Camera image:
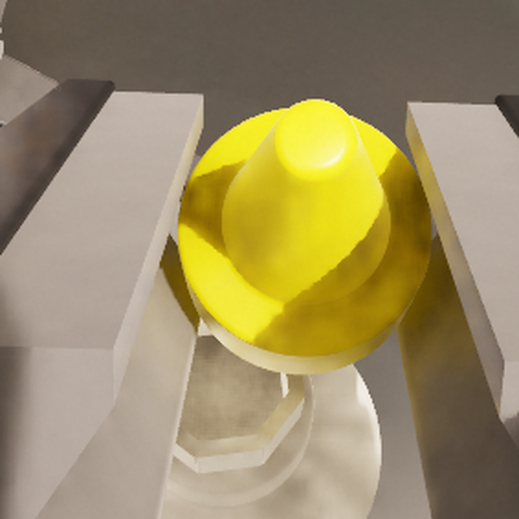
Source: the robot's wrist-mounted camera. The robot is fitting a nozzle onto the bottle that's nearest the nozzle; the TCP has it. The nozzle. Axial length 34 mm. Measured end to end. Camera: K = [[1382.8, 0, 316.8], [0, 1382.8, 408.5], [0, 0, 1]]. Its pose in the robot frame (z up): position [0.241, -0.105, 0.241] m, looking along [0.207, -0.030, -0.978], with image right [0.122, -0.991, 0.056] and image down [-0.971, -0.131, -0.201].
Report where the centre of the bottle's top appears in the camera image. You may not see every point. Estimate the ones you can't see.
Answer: [218, 373]
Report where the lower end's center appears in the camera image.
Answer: [301, 261]
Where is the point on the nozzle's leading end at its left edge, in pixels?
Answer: [185, 254]
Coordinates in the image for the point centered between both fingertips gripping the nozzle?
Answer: [301, 213]
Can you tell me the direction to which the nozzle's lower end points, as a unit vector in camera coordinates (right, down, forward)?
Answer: [-0.04, 0.12, 0.99]
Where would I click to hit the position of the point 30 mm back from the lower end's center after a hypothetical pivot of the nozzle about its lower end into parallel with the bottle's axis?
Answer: [322, 119]
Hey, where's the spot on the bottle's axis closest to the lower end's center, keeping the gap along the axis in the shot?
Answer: [218, 359]
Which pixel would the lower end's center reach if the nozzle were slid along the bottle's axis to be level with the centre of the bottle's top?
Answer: [299, 277]
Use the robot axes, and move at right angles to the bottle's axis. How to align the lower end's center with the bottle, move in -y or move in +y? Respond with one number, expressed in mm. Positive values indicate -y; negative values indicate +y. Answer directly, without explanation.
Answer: -5.9
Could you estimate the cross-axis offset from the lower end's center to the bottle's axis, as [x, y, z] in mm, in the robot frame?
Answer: [-9.6, 5.9, 0.0]
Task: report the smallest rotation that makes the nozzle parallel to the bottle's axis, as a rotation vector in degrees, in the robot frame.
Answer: [0, 5, 0]
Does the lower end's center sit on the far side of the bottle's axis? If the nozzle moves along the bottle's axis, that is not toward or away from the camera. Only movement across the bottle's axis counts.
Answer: Yes
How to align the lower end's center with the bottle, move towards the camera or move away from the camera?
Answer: Towards
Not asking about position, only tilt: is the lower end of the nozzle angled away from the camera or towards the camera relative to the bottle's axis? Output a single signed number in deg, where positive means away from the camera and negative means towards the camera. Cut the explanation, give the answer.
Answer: 5
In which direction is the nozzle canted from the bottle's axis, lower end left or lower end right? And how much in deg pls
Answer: Right, 1°
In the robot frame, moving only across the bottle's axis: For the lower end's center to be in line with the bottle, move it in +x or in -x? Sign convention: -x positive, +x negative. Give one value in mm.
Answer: 9.6
